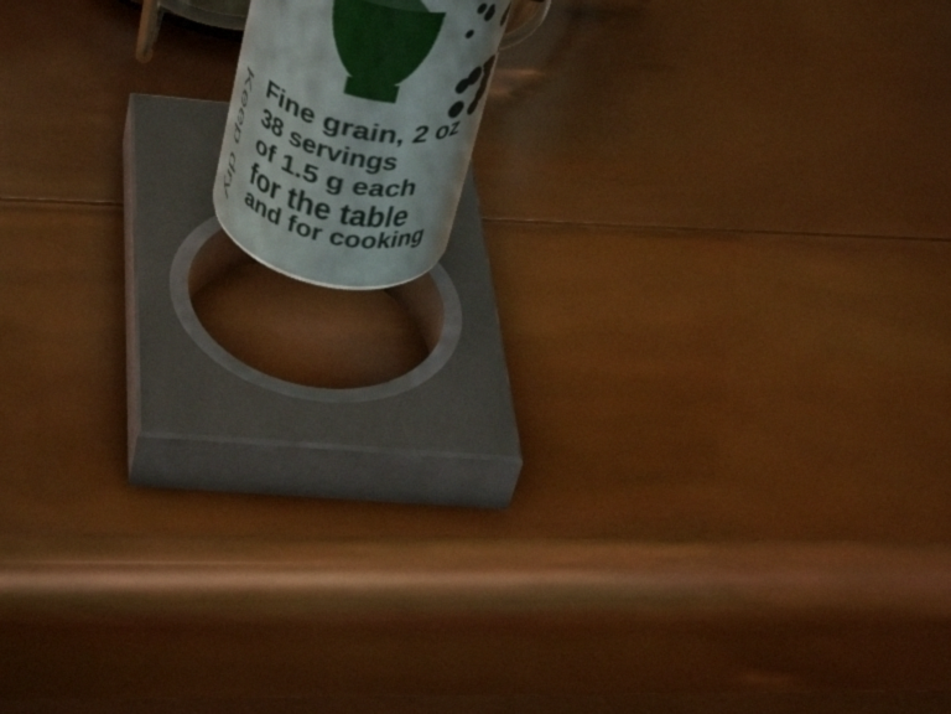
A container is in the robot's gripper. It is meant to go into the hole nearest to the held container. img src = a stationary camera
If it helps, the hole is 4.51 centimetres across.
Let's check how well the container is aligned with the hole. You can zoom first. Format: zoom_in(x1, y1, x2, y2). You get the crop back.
zoom_in(10, 30, 590, 610)
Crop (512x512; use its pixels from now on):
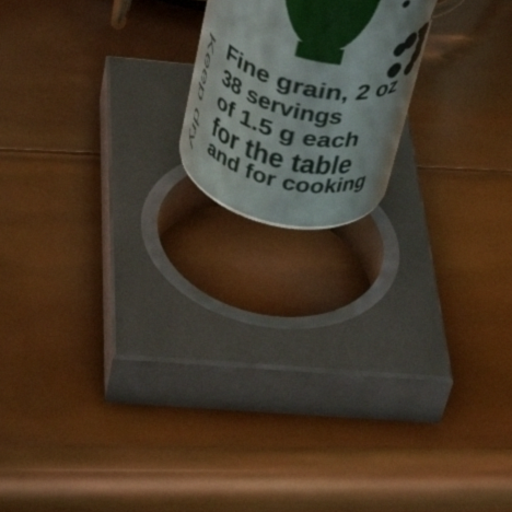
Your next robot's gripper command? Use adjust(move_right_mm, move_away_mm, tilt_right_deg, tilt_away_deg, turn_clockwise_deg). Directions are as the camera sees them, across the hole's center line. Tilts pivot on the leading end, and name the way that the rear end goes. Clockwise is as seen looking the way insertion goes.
adjust(0.9, -5.0, 0, -6, 0)
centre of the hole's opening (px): (271, 235)
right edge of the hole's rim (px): (383, 261)
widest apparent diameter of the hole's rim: 229 px
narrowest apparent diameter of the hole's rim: 152 px
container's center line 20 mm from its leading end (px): (303, 82)
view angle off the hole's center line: 48°
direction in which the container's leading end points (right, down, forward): [-0.23, 0.77, 0.60]
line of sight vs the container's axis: 55°
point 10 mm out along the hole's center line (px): (280, 198)
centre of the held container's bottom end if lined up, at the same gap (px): (283, 184)
